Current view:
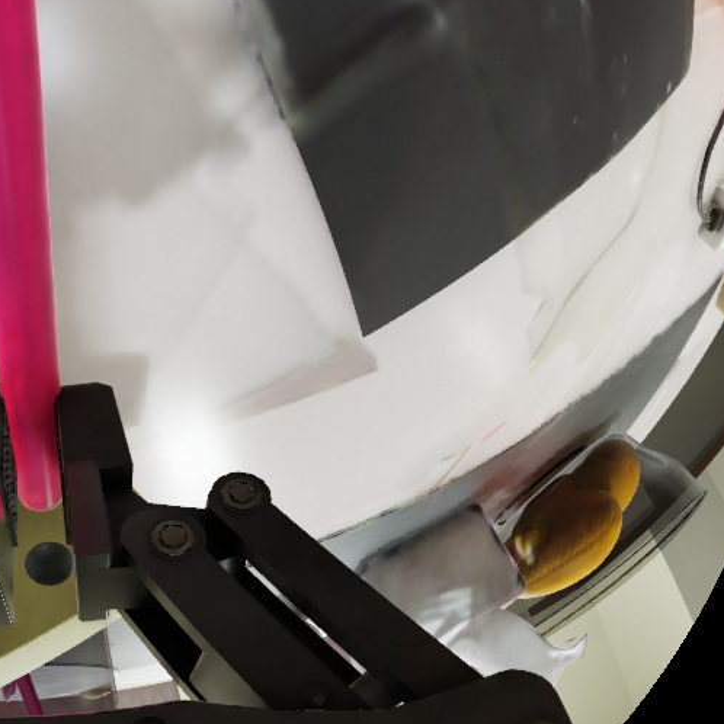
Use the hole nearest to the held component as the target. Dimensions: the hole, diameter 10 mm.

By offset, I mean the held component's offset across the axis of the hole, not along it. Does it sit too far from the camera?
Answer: Yes.
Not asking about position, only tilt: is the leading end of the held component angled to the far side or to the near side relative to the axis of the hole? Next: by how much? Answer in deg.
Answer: near side, 5 deg
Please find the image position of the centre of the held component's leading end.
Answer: (42, 497)
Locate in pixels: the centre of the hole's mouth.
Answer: (49, 563)
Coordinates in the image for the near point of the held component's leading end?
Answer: (44, 515)
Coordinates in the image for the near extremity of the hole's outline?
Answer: (52, 583)
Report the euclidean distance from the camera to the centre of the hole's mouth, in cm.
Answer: 12.1 cm
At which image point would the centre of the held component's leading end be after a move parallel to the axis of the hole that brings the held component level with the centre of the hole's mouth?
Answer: (48, 547)
